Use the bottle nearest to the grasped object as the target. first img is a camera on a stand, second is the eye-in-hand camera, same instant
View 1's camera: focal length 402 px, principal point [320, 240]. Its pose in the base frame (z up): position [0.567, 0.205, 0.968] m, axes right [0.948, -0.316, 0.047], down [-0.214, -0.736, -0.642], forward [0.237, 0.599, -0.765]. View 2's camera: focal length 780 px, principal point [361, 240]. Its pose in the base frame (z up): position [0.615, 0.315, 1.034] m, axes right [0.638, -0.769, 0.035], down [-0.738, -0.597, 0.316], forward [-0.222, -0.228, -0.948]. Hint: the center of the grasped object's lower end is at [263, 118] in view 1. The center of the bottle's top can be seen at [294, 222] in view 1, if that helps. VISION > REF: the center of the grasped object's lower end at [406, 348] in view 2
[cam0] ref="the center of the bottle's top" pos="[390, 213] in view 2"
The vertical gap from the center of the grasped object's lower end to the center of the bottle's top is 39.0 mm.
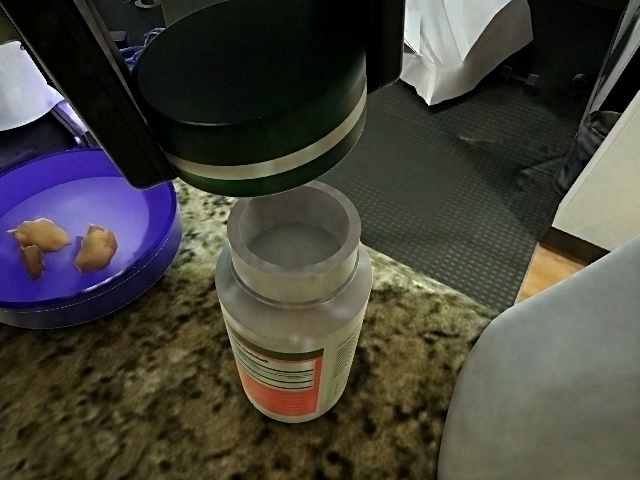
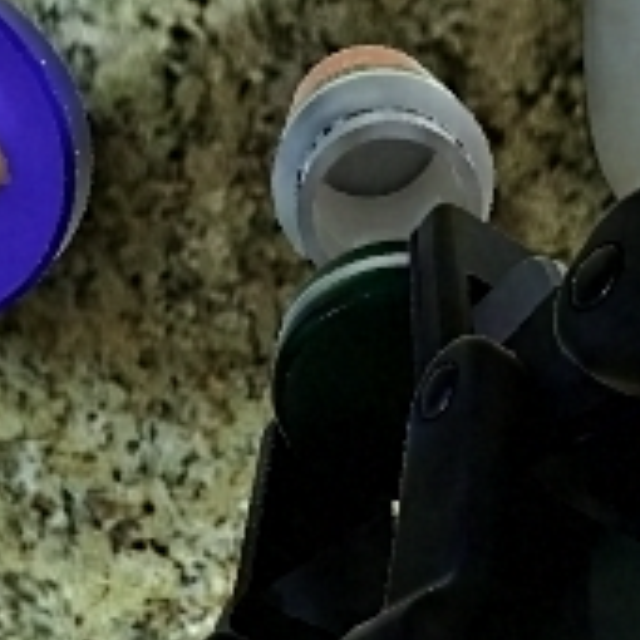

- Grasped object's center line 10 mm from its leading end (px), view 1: [249, 72]
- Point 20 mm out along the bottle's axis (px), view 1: [294, 166]
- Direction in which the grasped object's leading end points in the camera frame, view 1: [0.12, 0.55, 0.83]
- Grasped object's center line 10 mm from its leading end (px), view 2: [407, 389]
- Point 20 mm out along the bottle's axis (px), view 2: [398, 245]
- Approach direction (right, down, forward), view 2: [-0.04, -0.32, 0.95]
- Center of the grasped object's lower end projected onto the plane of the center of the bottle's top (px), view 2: [389, 263]
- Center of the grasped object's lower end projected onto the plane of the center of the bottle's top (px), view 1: [272, 246]

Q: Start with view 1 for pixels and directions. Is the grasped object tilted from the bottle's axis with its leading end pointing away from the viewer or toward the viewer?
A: Away

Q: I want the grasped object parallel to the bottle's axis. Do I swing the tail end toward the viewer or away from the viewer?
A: Away

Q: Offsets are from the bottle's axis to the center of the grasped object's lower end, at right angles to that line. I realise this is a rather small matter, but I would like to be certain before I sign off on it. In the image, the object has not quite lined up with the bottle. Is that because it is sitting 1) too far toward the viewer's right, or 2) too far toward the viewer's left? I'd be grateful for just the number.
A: 2

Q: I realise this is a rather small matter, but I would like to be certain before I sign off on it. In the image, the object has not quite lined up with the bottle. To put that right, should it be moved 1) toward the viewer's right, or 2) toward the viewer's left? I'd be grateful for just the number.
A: 1

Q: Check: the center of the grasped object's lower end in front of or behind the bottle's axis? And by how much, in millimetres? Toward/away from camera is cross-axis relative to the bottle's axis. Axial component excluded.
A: 8.4 mm in front

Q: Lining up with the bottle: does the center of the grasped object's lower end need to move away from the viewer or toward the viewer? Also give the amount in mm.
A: 8.4 mm away

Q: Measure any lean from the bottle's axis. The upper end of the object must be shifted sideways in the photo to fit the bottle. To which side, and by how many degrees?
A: Right, 10°

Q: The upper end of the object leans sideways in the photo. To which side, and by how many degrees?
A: Left, 10°
